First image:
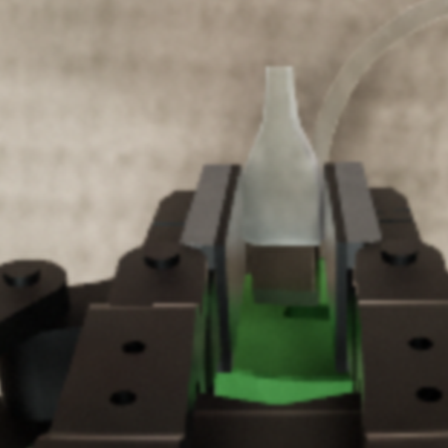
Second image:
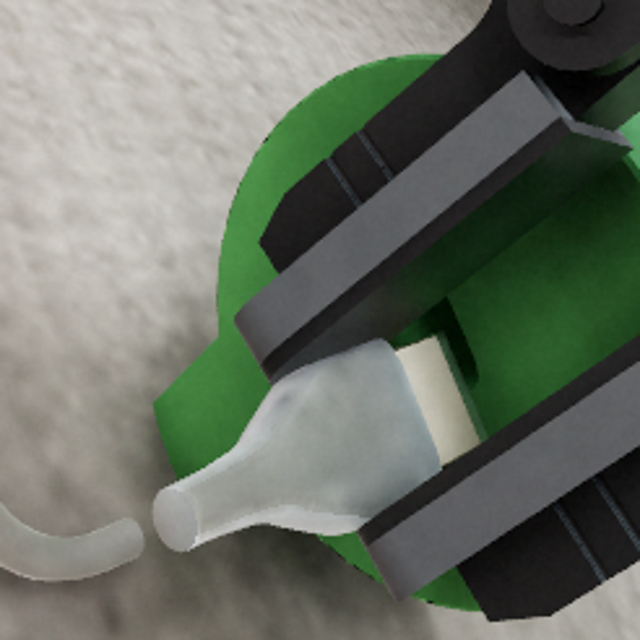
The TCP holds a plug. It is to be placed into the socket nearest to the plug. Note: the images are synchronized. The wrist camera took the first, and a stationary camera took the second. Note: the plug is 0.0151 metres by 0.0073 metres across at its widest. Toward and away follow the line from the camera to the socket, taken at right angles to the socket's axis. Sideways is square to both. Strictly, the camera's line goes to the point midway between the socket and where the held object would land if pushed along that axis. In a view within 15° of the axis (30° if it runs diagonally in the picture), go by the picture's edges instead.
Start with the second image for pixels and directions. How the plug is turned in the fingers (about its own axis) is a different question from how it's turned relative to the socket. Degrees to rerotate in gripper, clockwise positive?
-14°
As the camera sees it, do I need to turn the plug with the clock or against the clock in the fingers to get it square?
against
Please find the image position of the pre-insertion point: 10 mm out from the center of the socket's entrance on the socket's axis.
[378, 344]
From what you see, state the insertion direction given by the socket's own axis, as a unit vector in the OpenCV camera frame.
[0.59, 0.02, 0.81]
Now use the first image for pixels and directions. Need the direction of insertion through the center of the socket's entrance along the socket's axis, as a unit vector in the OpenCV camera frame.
[0.03, 1.00, 0.06]
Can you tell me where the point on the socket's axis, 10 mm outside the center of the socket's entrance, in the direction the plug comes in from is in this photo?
[325, 261]
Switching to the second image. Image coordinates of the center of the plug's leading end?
[456, 388]
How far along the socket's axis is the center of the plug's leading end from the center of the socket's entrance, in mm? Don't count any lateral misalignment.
2 mm
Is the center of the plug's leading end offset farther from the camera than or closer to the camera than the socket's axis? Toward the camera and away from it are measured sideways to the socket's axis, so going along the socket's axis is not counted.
closer
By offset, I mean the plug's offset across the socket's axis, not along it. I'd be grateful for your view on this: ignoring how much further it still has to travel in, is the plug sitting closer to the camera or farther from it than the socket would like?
closer
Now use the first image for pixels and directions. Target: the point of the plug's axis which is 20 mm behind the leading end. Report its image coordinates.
[283, 198]
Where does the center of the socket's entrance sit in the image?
[326, 312]
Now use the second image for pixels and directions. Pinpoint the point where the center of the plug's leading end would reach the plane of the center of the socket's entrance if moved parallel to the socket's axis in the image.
[465, 384]
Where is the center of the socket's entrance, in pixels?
[426, 327]
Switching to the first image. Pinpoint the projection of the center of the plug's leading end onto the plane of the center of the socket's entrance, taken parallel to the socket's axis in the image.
[287, 313]
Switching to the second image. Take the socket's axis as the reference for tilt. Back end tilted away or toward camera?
away
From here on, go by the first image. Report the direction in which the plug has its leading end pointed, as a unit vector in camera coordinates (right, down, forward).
[0.03, 1.00, 0.03]
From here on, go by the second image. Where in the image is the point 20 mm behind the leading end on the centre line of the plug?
[350, 438]
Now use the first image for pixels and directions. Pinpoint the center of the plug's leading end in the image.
[286, 303]
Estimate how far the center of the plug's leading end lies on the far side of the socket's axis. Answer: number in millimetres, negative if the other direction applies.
0
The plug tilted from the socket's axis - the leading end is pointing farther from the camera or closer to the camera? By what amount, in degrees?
2° closer
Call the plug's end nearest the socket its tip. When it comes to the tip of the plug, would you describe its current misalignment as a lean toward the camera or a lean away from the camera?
Toward
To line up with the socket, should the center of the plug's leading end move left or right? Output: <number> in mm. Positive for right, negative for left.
7
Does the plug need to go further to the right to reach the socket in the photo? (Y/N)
Y
